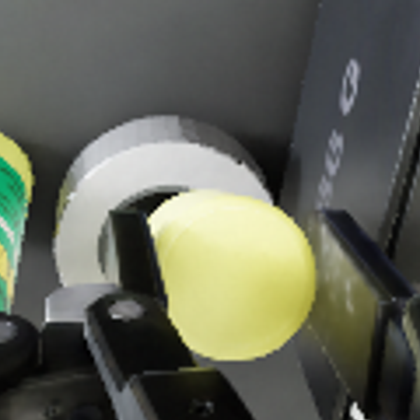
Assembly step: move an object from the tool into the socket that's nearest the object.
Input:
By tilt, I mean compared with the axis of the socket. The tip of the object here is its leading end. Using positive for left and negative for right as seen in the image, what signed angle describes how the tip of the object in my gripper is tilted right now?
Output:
7°

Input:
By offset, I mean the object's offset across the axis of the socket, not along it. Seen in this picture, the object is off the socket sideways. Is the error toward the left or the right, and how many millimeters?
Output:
Toward the right, 8.3 mm

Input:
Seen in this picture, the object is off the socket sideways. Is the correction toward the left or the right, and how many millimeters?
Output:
Toward the left, 8.3 mm

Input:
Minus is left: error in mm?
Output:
8.3 mm

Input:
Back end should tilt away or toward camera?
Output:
away

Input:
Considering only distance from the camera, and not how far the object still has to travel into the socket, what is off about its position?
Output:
It is too close to the camera

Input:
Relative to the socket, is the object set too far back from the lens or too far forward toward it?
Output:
Too far forward toward the lens, 16.1 mm.

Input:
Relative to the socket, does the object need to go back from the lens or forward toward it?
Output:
Back from the lens, 16.1 mm.
